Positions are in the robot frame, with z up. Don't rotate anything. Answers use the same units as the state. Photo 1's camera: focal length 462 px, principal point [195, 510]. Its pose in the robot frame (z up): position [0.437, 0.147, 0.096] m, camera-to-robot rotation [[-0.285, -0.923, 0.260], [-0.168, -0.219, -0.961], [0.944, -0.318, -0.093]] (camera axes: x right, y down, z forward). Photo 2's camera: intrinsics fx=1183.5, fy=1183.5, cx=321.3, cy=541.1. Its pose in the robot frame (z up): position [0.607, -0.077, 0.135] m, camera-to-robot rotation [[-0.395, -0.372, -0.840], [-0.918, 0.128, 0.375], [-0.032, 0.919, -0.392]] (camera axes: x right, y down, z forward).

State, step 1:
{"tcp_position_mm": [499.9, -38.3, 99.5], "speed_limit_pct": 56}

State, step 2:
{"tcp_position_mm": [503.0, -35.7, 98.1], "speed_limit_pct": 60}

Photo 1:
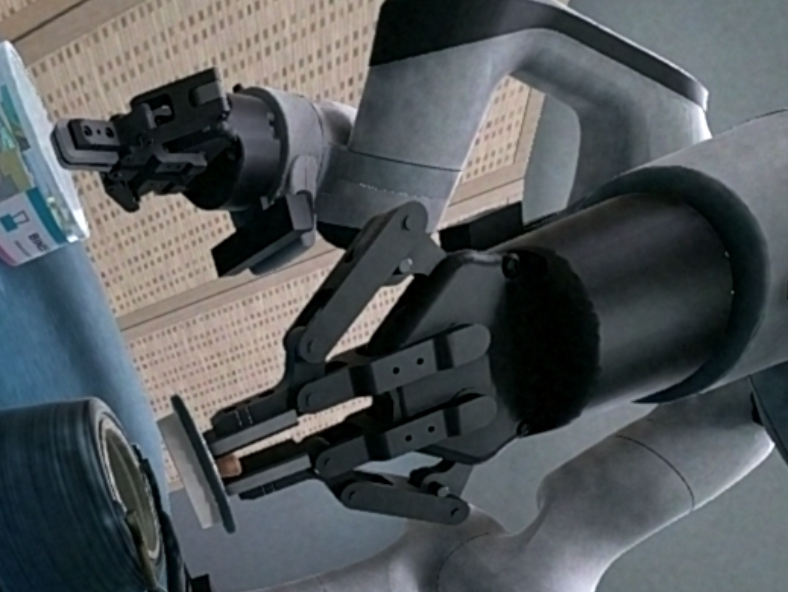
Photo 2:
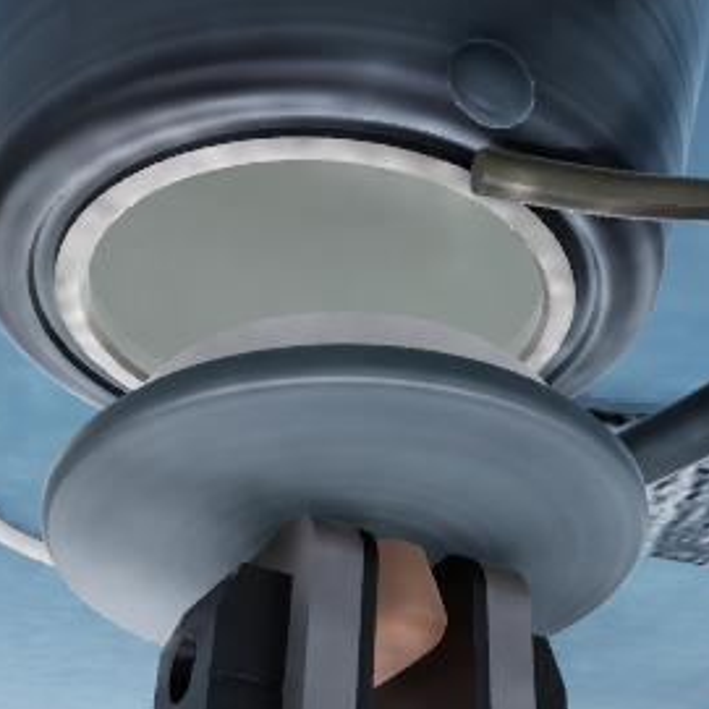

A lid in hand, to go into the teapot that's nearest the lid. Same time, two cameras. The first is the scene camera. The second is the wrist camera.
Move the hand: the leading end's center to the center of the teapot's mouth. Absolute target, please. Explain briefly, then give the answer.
Now at [503.0, -35.7, 98.1]
Move by [-0.4, 4.4, -19.0]
x: 503.0 - 0.4 = 502.6
y: -35.7 + 4.4 = -31.3
z: 98.1 - 19.0 = 79.1
=> [502.6, -31.3, 79.1]
